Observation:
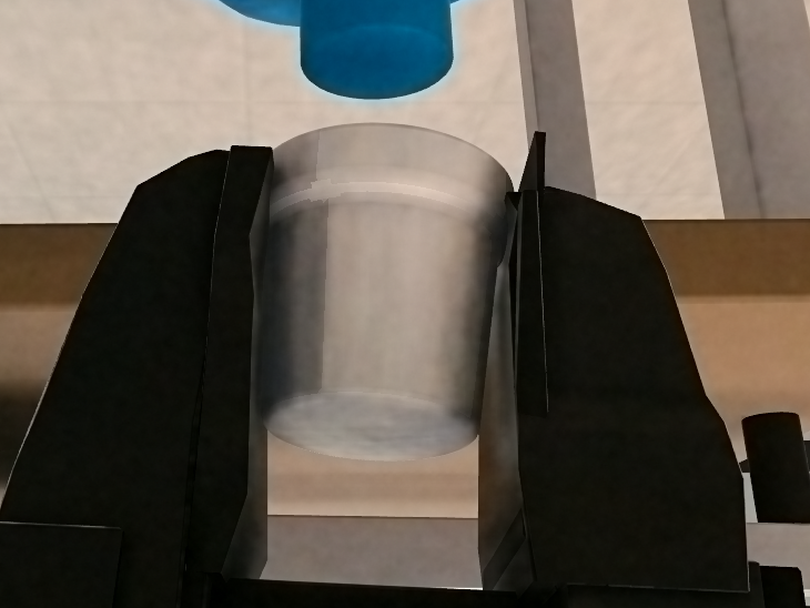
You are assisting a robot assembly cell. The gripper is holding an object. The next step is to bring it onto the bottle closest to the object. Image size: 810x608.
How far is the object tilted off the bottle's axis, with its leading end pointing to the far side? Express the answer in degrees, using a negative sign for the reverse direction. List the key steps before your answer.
If it were straight, the object would be seen about 67° from end-on
It's seen about 61° from end-on
Its rear end leans 67 - 61 = 6° to the near side, so its leading end points to the far side
=> 6

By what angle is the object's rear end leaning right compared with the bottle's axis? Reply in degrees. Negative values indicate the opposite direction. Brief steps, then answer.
Leading end at [383, 189]
20 mm back along its center line: [372, 388]
If it were straight, that would be at [393, 395]
The difference has a component of 21.0 px left
At about 11.29 px/mm, that's 21.0 / 11.29 = 1.9 mm
Its rear end leans asin(1.9 / 20) = 5° that way, so its leading end points right
=> -5
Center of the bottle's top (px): [377, 66]
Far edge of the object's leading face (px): [385, 246]
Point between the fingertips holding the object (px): [382, 185]
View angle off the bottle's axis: 61°
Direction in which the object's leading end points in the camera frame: [0.07, -0.88, 0.47]
